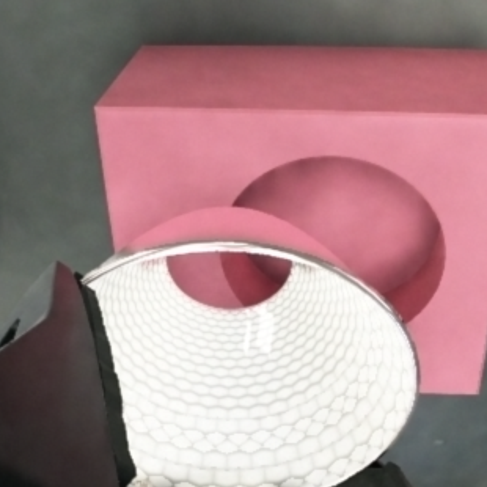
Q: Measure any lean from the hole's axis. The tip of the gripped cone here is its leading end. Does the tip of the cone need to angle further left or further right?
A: Further right
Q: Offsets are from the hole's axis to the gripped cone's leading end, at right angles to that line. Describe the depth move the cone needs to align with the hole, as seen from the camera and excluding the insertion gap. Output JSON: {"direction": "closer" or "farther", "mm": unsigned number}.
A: {"direction": "farther", "mm": 1.8}
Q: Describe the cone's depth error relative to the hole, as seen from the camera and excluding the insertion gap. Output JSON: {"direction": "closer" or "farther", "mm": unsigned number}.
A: {"direction": "closer", "mm": 1.8}
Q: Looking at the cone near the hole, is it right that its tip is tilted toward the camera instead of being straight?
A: Yes
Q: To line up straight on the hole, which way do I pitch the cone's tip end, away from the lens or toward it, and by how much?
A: Away from the lens, 3°
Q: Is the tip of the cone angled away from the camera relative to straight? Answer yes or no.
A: no
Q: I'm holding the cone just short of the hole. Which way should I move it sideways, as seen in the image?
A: Right.
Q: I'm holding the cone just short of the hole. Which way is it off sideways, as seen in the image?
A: Left.
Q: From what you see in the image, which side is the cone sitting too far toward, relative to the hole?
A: The left
